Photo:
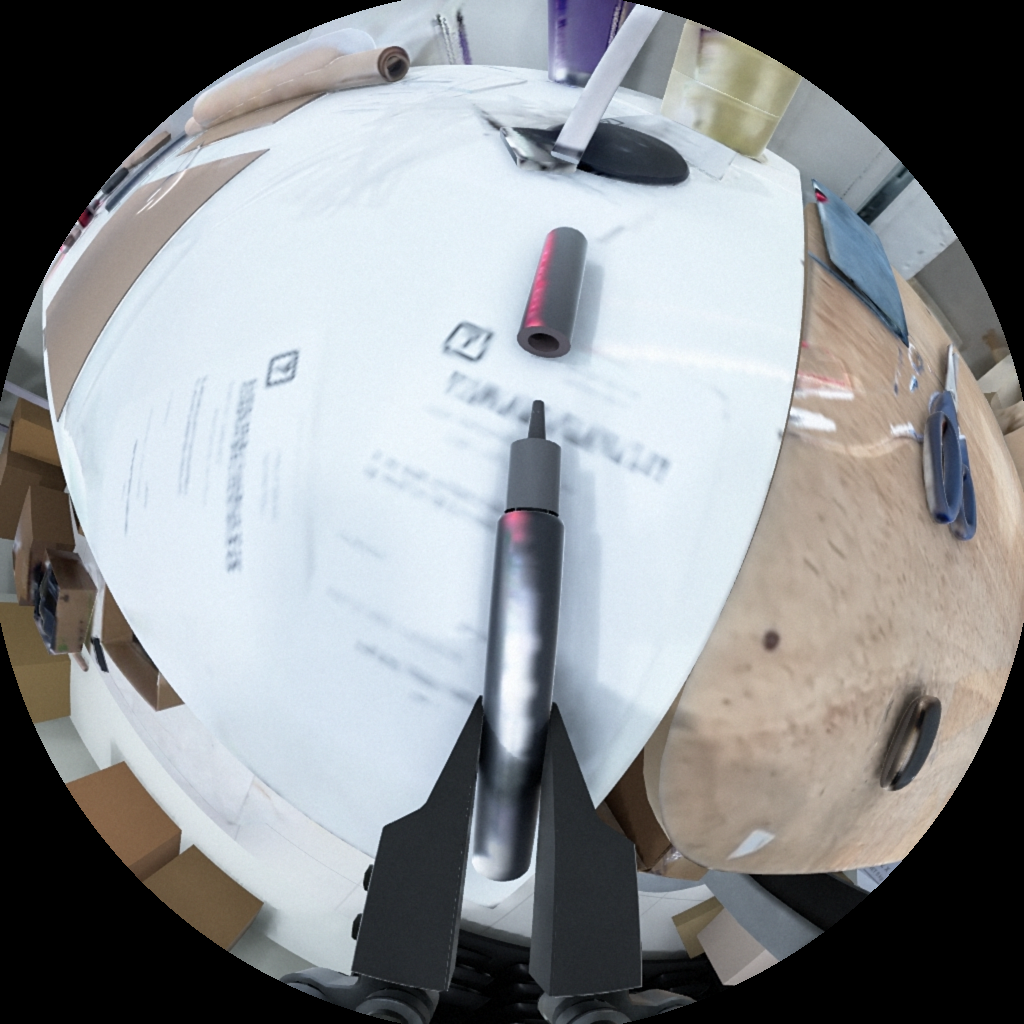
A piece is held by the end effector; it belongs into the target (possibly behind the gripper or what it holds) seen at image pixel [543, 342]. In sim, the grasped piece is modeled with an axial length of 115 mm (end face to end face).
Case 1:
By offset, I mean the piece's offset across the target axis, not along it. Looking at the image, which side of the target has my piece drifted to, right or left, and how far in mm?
Right, 2.1 mm
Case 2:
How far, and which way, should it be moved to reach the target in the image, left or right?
2.1 mm left
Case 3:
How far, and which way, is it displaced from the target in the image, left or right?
2.1 mm right
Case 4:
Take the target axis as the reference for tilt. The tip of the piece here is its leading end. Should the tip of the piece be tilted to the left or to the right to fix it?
The tip should be tilted to the right.
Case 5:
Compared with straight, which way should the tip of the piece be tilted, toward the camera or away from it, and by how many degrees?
Toward the camera, 6°
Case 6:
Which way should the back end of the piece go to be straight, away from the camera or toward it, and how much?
Away from the camera, 6 degrees.
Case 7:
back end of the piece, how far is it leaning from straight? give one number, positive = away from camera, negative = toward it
-6°
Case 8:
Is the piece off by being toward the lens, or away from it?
Toward the lens, 6.8 mm.
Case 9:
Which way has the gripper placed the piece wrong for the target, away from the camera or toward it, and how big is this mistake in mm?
Toward the camera, 6.8 mm.
